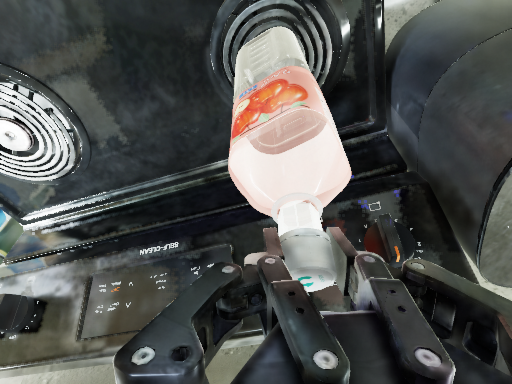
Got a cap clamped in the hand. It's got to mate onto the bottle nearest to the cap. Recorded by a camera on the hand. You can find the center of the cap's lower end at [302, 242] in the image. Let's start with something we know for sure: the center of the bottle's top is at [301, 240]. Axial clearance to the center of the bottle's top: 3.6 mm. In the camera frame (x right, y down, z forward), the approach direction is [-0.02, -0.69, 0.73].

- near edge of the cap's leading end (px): [299, 227]
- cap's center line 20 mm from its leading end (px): [307, 275]
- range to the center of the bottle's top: 17.4 cm
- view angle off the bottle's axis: 54 degrees
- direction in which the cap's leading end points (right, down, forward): [-0.03, -0.74, 0.67]
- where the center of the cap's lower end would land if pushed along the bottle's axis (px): [301, 237]
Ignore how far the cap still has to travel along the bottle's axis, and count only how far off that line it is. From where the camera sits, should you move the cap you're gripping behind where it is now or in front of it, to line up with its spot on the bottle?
Behind
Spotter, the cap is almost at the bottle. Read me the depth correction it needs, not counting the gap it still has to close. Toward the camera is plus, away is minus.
-2.1 mm
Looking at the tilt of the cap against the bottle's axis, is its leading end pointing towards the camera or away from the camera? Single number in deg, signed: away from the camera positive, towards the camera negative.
-4
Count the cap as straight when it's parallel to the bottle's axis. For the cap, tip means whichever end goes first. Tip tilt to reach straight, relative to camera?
4° away from the camera.
